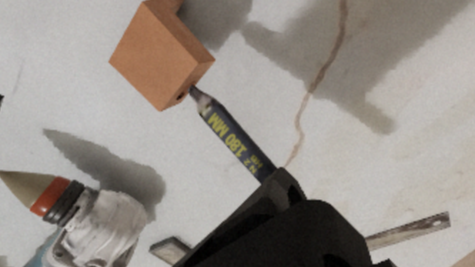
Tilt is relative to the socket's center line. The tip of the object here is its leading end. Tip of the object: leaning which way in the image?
Right
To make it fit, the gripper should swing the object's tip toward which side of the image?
Left
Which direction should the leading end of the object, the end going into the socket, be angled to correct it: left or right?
left
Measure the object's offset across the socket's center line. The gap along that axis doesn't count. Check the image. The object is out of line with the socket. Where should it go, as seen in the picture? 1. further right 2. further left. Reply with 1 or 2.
2
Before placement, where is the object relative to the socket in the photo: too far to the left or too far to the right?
It's too far to the right.
